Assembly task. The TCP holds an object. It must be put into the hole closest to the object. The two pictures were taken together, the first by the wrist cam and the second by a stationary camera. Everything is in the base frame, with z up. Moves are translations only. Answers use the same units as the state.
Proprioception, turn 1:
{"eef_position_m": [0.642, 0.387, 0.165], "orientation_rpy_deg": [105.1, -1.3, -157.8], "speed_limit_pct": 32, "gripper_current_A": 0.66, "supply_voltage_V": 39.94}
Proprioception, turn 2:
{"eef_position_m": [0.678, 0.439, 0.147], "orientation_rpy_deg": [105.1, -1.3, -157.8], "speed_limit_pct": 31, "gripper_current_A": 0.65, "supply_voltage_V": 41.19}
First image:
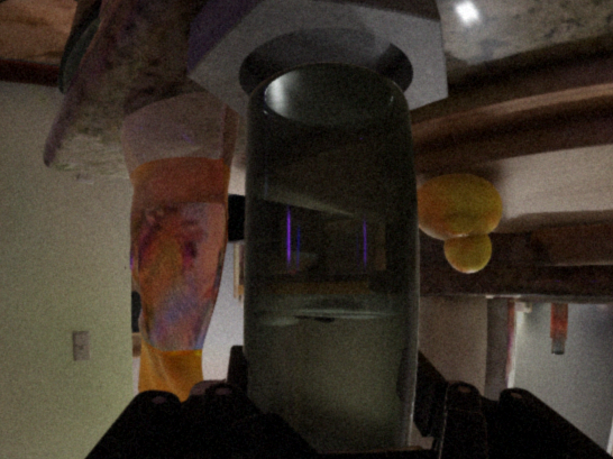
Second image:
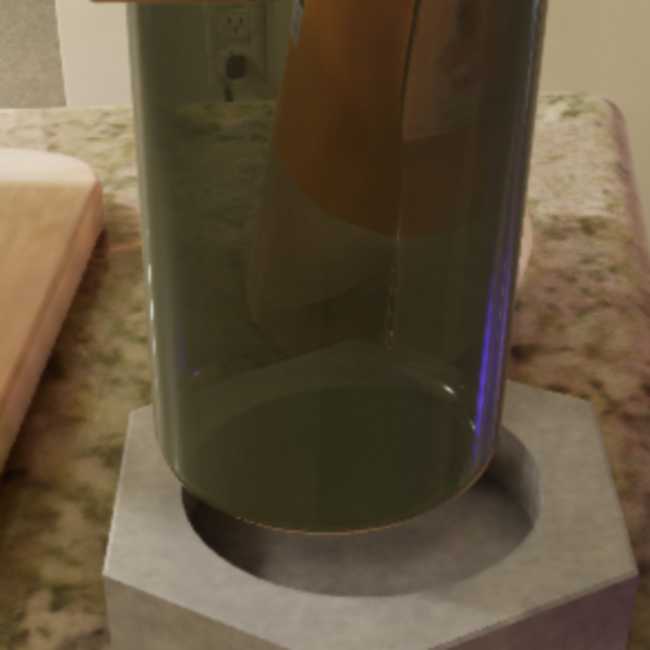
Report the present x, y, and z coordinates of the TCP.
[0.678, 0.439, 0.147]

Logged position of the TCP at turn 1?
[0.642, 0.387, 0.165]

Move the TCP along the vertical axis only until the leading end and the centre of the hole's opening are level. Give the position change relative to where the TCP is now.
[0.000, 0.000, -0.004]

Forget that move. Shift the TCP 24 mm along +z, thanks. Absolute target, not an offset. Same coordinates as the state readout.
[0.678, 0.439, 0.171]
